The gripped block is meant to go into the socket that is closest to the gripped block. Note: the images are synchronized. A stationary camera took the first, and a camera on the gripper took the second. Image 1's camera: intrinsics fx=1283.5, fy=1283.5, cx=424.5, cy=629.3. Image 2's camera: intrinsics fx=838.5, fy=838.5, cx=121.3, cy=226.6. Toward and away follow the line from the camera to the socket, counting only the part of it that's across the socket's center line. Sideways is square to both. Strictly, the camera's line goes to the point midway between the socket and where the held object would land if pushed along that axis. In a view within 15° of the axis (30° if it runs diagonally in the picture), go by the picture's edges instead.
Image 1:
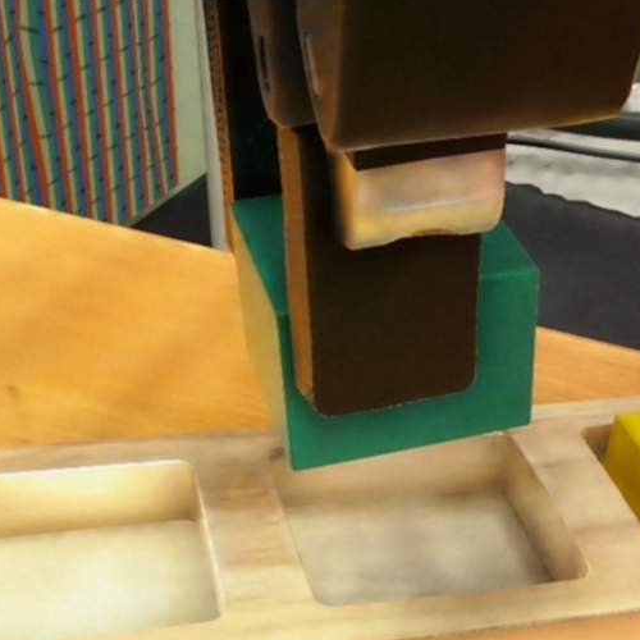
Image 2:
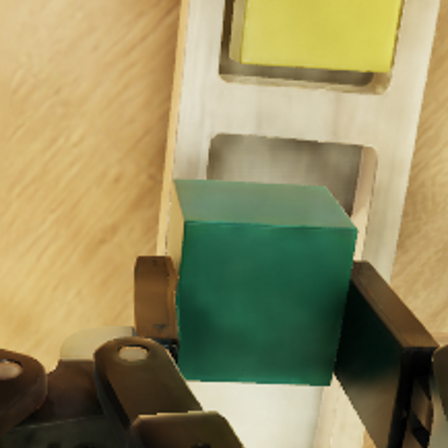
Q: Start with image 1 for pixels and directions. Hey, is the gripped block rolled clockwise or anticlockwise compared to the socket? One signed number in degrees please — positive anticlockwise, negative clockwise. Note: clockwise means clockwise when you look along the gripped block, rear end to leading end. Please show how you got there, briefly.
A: Across its leading end, its midline runs from (267, 409) to (495, 367)
Matched to the socket, that would run from (267, 407) to (496, 368)
So it's rolled about 1° anticlockwise
Answer: +1
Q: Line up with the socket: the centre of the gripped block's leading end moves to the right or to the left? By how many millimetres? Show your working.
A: Leading end at (383, 387), socket at (423, 512)
Gap along the axis ≈ 14.3 mm
Pushed straight in, it lands at (378, 471)
Its miss has a component of 47.9 px to the left
Scale that way ≈ 6.76 px/mm
Offset = 47.9 / 6.76 = 7.1 mm
Answer: 7.1 mm right
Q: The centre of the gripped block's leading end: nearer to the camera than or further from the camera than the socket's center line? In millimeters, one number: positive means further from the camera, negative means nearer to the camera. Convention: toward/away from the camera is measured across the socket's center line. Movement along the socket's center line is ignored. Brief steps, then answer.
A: Image 1: leading end at (383, 387), socket at (423, 512)
Image 2: leading end at (240, 255), socket at (283, 224)
Let g be the gap along the axis, d the offset away from image 1's camera, and s the offset to the right in image 1
s ≈ -7.1 mm
In image 1 it looks 17.2 mm out along the axis: 0.82 g + 0.57 d + 0.01 s = 17.2
In image 2 it looks 0.7 mm out along the axis: 0.33 g - 0.79 d - 0.51 s = 0.7
Solving: g = 14.3 mm, d = 9.7 mm
Answer: +9.7
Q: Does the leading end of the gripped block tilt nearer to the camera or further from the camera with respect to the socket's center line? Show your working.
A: If it were straight, the gripped block would be seen about 60° from end-on
It's seen about 57° from end-on
Its rear end leans 60 - 57 = 3° nearer to the camera, so its leading end points further from the camera
Answer: further
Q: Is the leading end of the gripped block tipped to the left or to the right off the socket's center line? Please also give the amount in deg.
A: 5° right
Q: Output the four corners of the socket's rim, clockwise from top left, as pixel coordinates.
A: (265, 452), (510, 432), (596, 577), (316, 609)
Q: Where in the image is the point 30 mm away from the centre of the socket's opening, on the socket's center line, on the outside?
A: (440, 323)
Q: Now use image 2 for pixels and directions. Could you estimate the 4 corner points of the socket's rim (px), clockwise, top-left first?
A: (210, 131), (380, 146), (352, 310), (191, 298)
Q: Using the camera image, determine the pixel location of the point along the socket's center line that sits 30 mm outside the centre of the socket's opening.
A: (312, 266)
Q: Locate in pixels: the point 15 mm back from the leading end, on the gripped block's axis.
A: (253, 287)
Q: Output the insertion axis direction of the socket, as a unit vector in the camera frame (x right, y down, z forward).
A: [0.00, -0.28, 0.96]
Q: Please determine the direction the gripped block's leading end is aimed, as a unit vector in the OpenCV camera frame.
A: [-0.03, -0.38, 0.92]
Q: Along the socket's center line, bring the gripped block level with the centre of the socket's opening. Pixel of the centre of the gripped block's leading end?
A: (232, 236)
